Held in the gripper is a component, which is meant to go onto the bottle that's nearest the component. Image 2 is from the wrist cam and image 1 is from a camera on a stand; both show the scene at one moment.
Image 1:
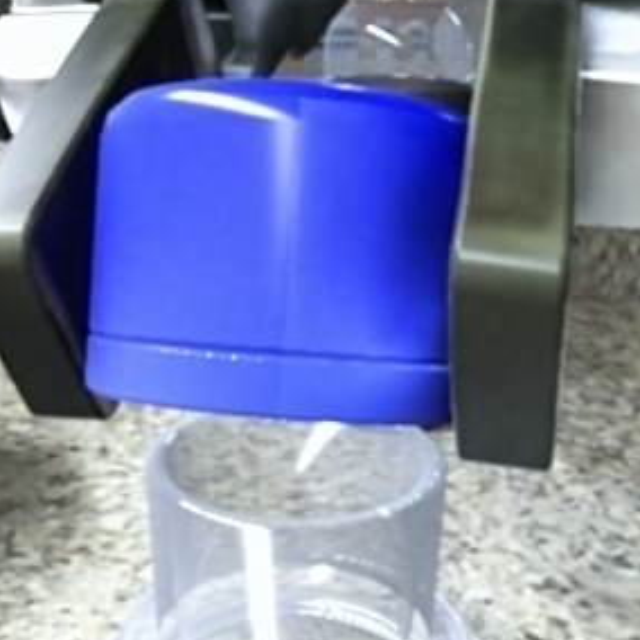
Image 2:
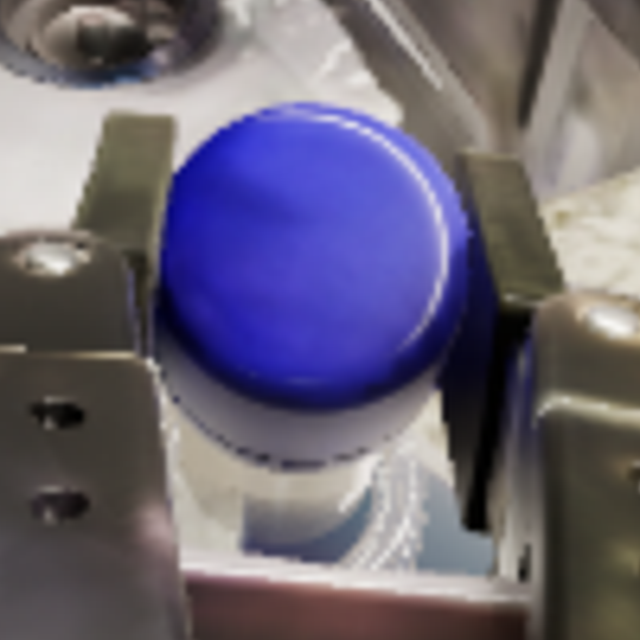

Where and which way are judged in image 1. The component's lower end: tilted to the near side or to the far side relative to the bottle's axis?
Near side
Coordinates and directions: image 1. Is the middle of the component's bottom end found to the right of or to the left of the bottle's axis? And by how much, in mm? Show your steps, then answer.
Lower end at (281, 396), bottle at (295, 455)
Gap along the axis ≈ 6.0 mm
Pushed straight on, it lands at (281, 463)
Its miss has a component of 14.3 px left
Scale that way ≈ 12.13 px/mm
Offset = 14.3 / 12.13 = 1.2 mm
So: Left, 1.2 mm
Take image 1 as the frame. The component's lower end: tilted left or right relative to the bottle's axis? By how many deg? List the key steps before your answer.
Lower end at (281, 396)
20 mm back along its center line: (298, 147)
If it were straight, that would be at (278, 148)
The difference has a component of 19.8 px right
At about 13.48 px/mm, that's 19.8 / 13.48 = 1.5 mm
Its top leans asin(1.5 / 20) = 4° that way, so its lower end points left
So: Left, 4 deg
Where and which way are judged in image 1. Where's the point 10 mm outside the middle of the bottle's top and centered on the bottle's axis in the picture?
(296, 343)
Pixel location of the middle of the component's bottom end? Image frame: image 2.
(298, 322)
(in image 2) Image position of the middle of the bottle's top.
(286, 370)
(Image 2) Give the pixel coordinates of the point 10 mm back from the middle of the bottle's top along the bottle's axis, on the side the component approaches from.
(293, 312)
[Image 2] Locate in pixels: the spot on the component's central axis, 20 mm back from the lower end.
(311, 252)
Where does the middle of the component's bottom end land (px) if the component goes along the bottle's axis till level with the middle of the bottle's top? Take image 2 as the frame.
(294, 356)
